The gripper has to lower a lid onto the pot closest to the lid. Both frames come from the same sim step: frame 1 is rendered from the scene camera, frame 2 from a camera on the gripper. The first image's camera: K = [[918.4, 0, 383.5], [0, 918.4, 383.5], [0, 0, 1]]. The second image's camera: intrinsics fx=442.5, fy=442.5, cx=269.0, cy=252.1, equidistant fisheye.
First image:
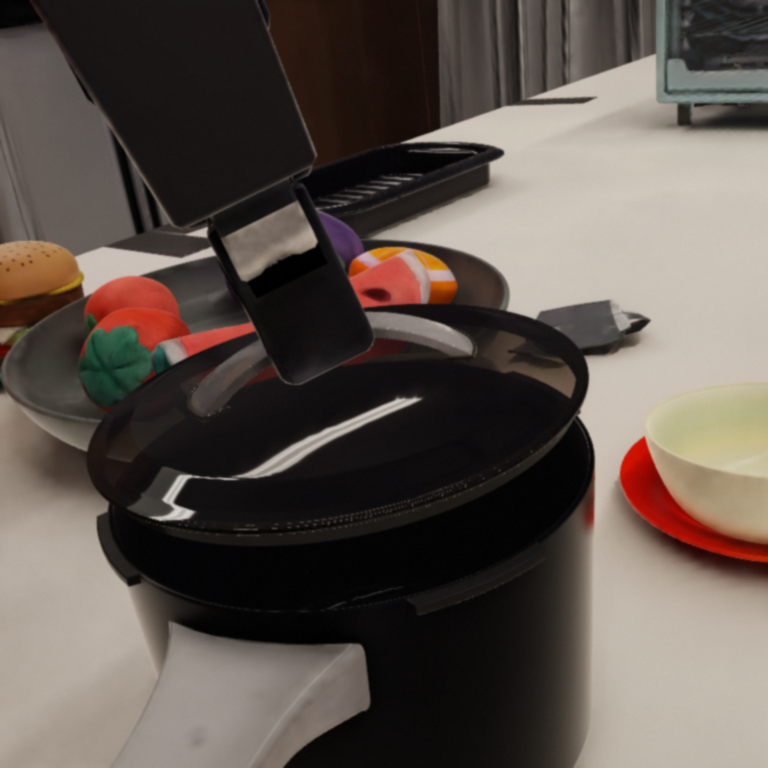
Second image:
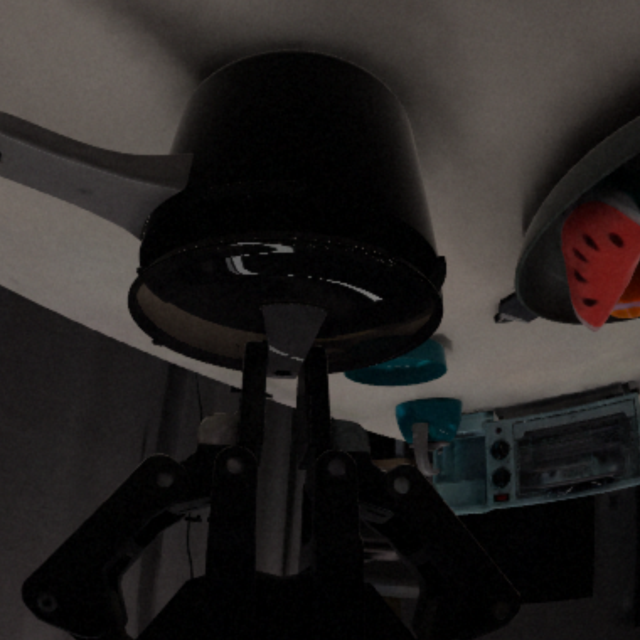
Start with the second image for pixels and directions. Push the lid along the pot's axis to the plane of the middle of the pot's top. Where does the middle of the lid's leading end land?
(286, 285)
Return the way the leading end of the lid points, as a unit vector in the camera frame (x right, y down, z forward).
[0.05, -0.84, 0.54]
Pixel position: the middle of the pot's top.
(288, 286)
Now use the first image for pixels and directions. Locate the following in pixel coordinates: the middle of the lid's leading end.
(339, 410)
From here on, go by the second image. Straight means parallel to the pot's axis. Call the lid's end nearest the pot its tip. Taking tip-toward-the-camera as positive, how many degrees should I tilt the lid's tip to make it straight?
2 degrees
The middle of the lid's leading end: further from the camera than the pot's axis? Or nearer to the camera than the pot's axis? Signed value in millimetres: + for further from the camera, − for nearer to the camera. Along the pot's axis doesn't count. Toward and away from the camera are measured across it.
-0.4
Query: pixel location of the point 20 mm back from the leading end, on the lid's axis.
(282, 369)
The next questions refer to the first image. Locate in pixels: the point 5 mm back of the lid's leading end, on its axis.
(336, 390)
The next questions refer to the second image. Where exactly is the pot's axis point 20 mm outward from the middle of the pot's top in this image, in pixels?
(285, 336)
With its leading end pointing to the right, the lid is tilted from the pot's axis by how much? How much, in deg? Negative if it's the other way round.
-1
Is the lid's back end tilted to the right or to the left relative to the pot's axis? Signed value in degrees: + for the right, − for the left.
+1
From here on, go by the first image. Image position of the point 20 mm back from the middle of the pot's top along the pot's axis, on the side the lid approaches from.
(336, 380)
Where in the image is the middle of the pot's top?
(348, 457)
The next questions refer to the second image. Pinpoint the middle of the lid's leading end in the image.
(284, 317)
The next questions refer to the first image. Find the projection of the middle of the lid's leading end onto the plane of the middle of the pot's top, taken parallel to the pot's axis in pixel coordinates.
(347, 458)
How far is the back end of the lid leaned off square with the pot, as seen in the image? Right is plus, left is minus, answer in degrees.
-2°
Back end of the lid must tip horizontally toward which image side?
Right
